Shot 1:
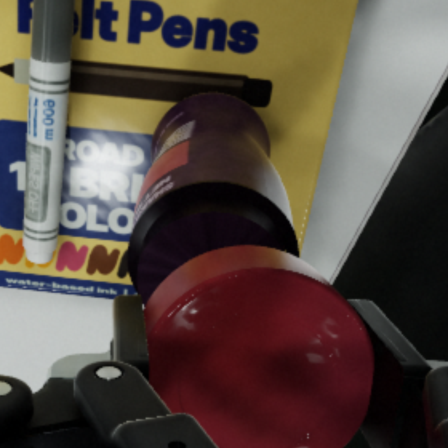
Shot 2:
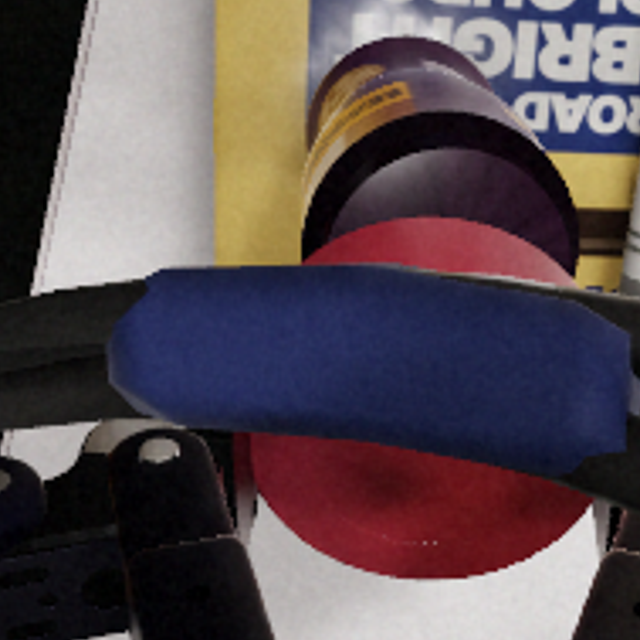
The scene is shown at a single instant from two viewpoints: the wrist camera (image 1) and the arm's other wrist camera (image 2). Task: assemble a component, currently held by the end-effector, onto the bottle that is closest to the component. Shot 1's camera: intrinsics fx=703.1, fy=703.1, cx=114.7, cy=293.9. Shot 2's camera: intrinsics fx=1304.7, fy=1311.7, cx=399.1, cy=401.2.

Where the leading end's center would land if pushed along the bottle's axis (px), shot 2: (411, 286)
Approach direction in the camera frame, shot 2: [-0.07, -0.40, 0.91]
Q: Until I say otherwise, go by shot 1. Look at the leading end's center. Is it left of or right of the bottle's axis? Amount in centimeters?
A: Right, 0.6 cm
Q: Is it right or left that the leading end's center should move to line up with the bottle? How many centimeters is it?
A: Left, 0.6 cm
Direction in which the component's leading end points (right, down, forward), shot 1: [0.01, -0.29, 0.96]
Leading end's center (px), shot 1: (241, 348)
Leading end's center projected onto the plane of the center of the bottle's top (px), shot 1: (235, 274)
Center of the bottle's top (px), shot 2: (447, 272)
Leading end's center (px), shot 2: (429, 364)
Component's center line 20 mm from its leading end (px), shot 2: (427, 454)
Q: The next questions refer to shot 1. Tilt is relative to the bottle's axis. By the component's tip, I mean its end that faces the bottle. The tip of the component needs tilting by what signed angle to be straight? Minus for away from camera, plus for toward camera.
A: +14°
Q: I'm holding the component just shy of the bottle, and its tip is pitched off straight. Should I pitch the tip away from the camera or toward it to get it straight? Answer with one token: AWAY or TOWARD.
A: TOWARD
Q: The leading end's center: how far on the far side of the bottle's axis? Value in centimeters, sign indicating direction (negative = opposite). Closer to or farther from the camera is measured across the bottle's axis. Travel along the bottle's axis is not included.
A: -0.2
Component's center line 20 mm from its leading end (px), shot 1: (256, 384)
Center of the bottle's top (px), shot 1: (212, 281)
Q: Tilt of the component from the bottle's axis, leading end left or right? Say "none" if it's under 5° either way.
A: Left
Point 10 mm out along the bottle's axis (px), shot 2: (453, 291)
